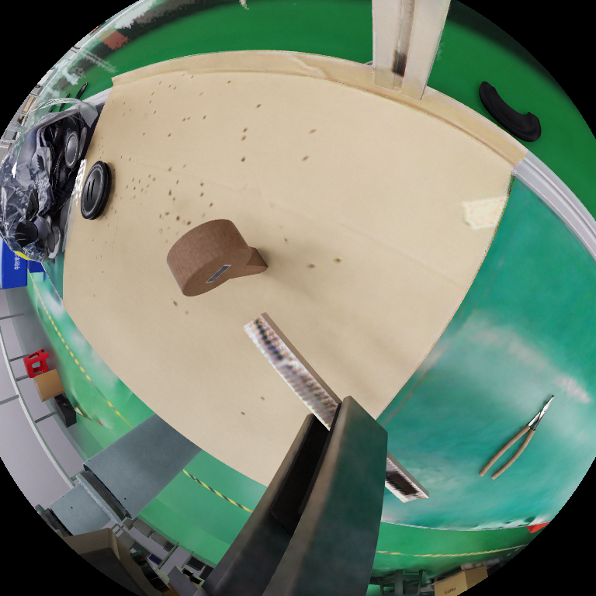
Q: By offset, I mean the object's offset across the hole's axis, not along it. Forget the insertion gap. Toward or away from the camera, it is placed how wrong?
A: Too much toward the camera

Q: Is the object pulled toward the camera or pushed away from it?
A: pulled

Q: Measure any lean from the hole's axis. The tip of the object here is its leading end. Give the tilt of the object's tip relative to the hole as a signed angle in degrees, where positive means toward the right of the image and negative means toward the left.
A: -4°

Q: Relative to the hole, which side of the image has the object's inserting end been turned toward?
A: Left

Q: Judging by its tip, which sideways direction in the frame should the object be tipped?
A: Right

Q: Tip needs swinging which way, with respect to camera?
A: Toward the camera.

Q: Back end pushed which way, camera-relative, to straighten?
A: Away from the camera.

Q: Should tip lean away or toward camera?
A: toward
